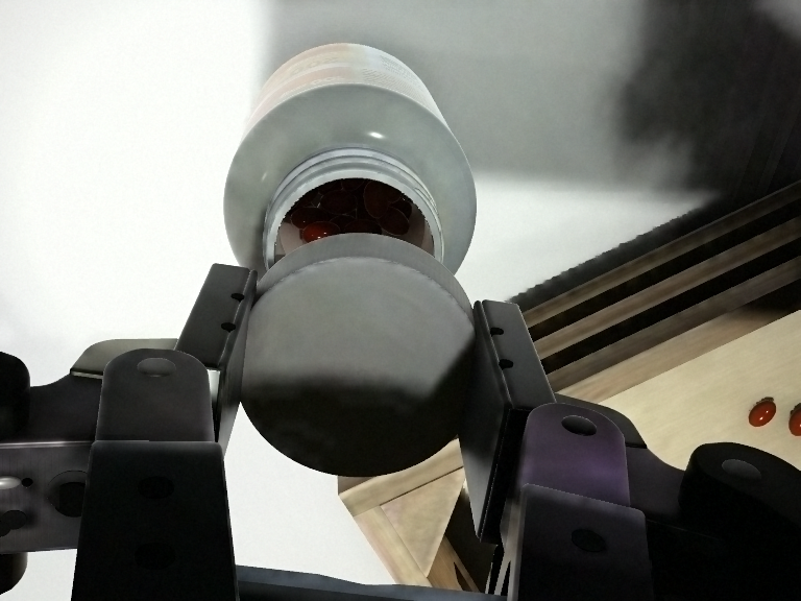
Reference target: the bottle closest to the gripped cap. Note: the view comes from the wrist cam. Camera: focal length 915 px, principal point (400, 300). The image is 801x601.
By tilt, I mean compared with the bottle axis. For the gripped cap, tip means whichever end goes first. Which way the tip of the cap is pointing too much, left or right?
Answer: It points too much to the right.
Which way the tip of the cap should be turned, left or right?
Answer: It should be turned to the left.
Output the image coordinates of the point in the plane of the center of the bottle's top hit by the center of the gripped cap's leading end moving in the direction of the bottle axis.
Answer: (355, 281)
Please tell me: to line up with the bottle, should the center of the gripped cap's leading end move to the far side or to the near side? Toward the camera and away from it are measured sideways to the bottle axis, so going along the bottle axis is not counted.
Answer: Near side
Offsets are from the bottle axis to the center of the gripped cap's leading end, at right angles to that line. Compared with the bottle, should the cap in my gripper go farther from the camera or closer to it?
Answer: It should go closer to the camera.
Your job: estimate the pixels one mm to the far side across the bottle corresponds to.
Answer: 4.8
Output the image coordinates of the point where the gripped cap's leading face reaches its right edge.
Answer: (477, 337)
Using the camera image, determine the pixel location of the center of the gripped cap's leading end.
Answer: (359, 344)
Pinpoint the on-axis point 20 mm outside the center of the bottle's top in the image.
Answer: (358, 295)
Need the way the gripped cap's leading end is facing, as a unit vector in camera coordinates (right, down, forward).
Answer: [-0.02, -0.40, 0.92]
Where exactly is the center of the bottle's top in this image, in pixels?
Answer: (354, 255)
